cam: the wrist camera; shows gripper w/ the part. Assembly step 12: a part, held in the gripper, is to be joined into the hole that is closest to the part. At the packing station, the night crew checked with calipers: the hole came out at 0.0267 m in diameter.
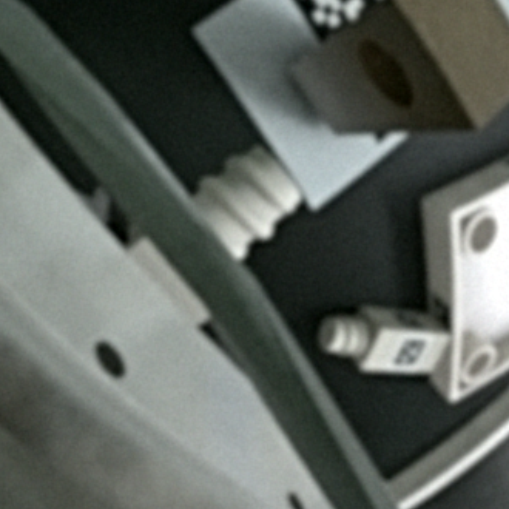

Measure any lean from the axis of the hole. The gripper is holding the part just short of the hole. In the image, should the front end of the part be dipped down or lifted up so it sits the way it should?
down

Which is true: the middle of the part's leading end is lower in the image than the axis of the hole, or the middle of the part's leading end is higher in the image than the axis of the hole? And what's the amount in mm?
3.6 mm lower

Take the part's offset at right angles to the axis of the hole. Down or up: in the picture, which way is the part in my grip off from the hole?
down

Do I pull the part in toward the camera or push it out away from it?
Push it out away from the camera, 7.2 mm.

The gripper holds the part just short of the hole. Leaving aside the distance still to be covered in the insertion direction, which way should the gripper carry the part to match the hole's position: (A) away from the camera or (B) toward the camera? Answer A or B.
A

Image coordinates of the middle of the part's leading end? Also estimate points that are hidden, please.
(279, 172)

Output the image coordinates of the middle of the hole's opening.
(385, 74)

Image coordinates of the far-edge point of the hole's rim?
(373, 84)

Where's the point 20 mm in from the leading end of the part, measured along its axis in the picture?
(225, 216)

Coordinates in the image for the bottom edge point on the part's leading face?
(300, 198)

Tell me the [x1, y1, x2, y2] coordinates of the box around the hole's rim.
[358, 39, 414, 109]

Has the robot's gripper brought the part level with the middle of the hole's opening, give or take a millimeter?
no

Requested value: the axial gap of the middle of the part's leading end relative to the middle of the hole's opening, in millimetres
47.7

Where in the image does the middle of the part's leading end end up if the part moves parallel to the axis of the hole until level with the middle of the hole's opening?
(400, 78)

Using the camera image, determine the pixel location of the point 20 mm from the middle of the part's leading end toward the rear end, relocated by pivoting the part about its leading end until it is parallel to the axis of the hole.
(223, 213)

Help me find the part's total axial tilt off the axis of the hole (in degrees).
3.0
